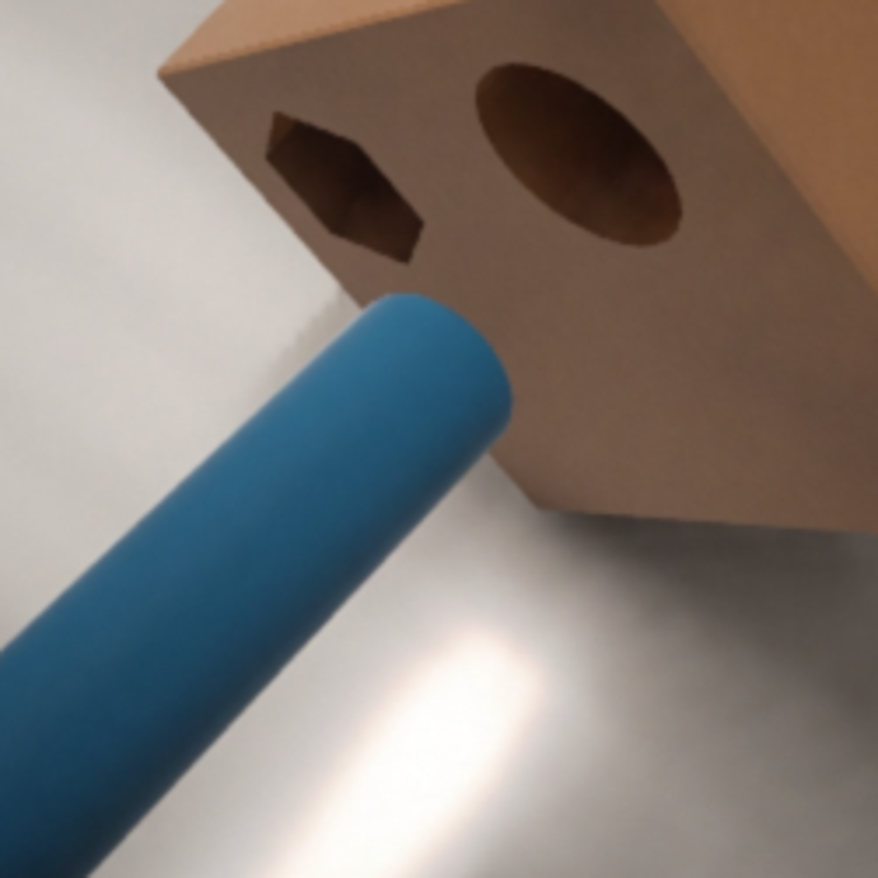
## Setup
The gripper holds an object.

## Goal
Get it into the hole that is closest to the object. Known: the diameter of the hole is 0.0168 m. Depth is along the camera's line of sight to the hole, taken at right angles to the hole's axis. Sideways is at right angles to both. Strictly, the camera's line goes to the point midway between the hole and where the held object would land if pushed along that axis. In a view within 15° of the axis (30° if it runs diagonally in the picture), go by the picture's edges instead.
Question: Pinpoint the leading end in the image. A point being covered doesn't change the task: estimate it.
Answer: (438, 368)
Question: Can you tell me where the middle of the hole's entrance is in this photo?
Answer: (576, 157)
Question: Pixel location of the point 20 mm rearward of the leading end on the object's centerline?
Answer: (249, 557)
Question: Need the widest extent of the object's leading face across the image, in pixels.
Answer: 185 px
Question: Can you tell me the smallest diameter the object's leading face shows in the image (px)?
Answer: 111 px
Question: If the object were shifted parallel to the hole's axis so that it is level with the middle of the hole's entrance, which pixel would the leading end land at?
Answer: (580, 193)
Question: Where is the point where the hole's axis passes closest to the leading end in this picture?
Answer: (431, 334)
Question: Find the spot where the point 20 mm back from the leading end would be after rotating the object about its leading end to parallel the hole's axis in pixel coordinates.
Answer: (249, 599)
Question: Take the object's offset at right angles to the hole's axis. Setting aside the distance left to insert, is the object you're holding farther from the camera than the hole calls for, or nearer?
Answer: Farther
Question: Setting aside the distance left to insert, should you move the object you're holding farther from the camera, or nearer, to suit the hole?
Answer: Nearer
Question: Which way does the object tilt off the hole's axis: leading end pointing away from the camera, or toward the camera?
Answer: away
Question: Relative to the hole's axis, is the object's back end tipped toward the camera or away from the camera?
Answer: toward
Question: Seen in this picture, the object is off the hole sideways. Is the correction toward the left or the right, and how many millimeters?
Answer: Toward the left, 1.8 mm
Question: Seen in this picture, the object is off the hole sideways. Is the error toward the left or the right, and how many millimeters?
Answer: Toward the right, 1.8 mm
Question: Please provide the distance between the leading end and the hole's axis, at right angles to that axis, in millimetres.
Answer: 4.1 mm
